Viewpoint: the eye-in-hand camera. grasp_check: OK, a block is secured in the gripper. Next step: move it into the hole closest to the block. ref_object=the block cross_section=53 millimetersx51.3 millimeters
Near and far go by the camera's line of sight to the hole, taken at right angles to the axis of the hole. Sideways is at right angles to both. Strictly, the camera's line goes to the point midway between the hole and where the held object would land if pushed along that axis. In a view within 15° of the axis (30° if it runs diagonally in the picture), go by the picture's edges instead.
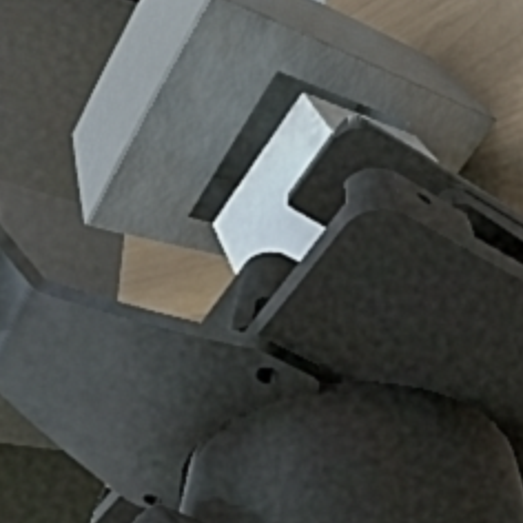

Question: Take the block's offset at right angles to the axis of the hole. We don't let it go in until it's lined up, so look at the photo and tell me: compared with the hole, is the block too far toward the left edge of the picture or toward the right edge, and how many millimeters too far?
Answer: Toward the right edge, 3 mm

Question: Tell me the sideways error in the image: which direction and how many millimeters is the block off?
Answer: Right, 3 mm

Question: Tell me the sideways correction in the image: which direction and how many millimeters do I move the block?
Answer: Left, 3 mm

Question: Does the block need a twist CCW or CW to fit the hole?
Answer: It needs a 2° twist CCW.

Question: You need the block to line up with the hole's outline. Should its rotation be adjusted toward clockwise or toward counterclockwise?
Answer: It should be adjusted toward counterclockwise.

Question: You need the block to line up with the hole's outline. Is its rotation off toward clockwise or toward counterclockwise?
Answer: It's off toward clockwise.

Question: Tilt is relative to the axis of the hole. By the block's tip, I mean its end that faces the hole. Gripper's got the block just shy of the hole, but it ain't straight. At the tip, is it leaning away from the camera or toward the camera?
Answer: Toward

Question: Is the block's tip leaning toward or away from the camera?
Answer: It's leaning toward the camera.

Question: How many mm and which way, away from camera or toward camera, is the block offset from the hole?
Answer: 5 mm away from the camera.

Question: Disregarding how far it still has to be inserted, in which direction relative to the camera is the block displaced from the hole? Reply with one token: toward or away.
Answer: away
